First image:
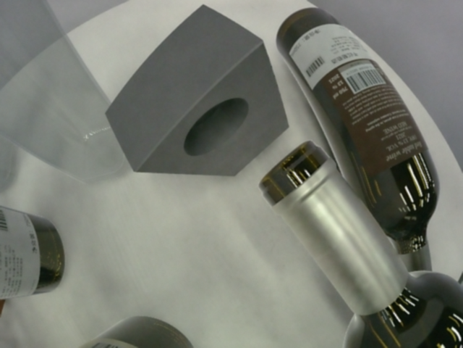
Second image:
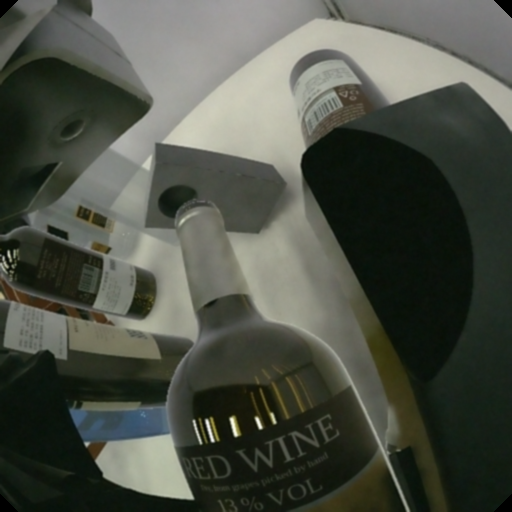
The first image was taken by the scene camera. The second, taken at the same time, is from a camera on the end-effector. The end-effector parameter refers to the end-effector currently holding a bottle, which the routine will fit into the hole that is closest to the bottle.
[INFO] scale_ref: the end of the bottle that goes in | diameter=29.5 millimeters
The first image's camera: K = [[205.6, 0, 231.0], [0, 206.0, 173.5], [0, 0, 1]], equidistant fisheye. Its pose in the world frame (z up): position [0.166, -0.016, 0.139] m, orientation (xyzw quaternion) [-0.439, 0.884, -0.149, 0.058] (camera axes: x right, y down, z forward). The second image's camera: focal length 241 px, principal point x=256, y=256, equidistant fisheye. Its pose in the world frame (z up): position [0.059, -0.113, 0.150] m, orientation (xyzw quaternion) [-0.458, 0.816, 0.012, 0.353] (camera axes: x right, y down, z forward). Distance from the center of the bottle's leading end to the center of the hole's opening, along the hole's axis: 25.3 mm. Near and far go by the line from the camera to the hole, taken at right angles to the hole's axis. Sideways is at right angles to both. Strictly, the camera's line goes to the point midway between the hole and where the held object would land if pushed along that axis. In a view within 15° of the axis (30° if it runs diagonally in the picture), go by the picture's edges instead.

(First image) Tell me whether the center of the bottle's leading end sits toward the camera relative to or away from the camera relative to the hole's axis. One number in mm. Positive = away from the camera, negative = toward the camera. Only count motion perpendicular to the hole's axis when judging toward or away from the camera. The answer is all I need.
6.1
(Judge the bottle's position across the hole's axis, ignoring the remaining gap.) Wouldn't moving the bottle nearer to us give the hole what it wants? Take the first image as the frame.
Yes
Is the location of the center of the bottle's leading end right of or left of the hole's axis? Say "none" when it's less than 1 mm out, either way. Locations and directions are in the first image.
Right
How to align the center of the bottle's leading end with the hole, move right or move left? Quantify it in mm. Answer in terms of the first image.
10.5 mm left
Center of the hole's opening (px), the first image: x=217, y=128
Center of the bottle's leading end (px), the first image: x=283, y=162
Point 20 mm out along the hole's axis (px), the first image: x=251, y=168
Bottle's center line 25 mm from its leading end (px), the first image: x=325, y=213
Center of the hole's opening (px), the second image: x=178, y=202
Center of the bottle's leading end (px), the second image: x=196, y=214
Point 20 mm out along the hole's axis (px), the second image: x=181, y=220
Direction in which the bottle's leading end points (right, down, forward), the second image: [-0.34, -0.76, 0.55]
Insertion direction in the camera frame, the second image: [-0.33, -0.76, 0.56]
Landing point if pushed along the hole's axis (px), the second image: x=190, y=192
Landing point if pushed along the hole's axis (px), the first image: x=242, y=116
